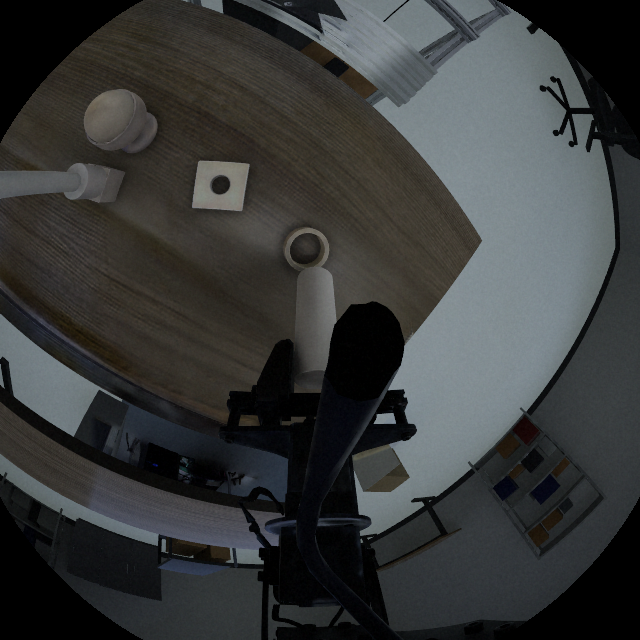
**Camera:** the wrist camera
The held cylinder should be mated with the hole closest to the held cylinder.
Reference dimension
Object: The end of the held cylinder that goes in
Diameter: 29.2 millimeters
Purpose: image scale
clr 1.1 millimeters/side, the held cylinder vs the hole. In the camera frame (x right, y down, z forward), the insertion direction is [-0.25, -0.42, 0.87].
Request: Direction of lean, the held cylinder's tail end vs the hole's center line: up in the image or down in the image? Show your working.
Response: Leading end at (315, 279)
50 mm back along its center line: (315, 328)
If it were straight, that would be at (333, 301)
The difference has a component of 29.4 px down in the image
At about 1.34 px/mm, that's 29.4 / 1.34 = 21.9 mm
Its tail end leans asin(21.9 / 50) = 26° that way, so its leading end points up in the image
Final answer: down

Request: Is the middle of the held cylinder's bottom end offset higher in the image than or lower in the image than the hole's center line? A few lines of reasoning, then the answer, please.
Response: Leading end at (315, 279), hole at (307, 250)
Gap along the axis ≈ 26.7 mm
Pushed straight in, it lands at (308, 271)
Its miss has a component of 21.2 px down in the image
Scale that way ≈ 1.06 px/mm
Offset = 21.2 / 1.06 = 20.0 mm
Final answer: lower
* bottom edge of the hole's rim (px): (307, 268)
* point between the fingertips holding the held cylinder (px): (316, 353)
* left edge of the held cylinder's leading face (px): (297, 278)
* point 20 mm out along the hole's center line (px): (312, 254)
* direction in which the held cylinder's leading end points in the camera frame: [-0.02, -0.79, 0.62]
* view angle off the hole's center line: 16 degrees
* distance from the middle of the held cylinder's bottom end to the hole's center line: 20.0 mm
